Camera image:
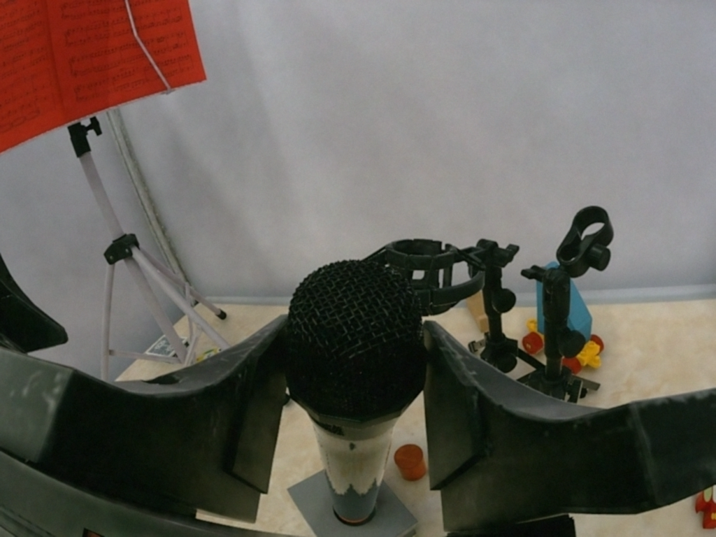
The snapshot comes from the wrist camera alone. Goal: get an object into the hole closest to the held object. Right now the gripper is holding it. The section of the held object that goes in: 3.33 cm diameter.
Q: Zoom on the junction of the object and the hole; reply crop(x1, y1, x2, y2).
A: crop(300, 407, 430, 537)
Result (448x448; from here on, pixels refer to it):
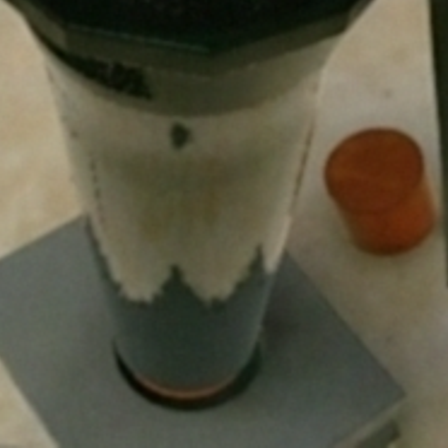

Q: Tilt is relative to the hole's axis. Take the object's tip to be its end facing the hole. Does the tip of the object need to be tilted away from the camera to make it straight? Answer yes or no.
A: no

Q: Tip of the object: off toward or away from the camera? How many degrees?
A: Away, 3°

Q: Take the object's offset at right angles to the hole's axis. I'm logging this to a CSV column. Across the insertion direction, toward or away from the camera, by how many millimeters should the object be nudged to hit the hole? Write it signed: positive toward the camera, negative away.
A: -1.6

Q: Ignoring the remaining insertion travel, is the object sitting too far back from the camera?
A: No.

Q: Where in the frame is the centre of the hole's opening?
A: x=188, y=342

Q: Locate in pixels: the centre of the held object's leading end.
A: x=185, y=337

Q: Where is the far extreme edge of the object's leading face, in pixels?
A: x=183, y=278

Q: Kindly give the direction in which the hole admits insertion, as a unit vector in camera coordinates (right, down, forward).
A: [0.00, 0.80, 0.60]

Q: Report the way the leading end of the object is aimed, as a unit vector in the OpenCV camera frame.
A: [-0.01, 0.77, 0.64]

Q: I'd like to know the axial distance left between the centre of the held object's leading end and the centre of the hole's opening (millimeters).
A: 10.0 mm

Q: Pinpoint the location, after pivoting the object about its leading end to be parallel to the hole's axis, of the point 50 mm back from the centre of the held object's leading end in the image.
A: x=182, y=272

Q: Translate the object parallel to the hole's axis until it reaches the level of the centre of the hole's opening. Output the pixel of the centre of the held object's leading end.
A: x=186, y=348

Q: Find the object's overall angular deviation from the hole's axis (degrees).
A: 3 degrees
